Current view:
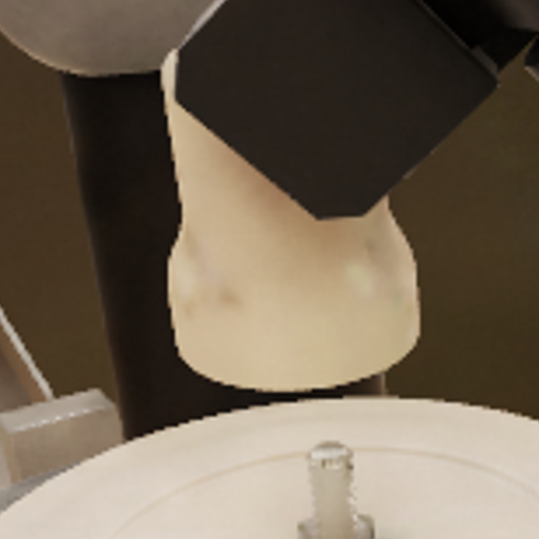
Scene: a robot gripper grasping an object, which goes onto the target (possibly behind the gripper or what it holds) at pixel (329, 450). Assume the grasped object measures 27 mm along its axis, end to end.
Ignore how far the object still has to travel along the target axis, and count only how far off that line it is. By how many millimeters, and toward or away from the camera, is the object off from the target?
2.8 mm toward the camera.

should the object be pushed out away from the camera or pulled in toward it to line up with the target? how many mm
pushed out away from the camera, 2.8 mm

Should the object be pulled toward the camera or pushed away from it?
pushed

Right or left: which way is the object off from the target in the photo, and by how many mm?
Left, 1.7 mm

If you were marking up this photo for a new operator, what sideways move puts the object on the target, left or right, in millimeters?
Right, 1.7 mm
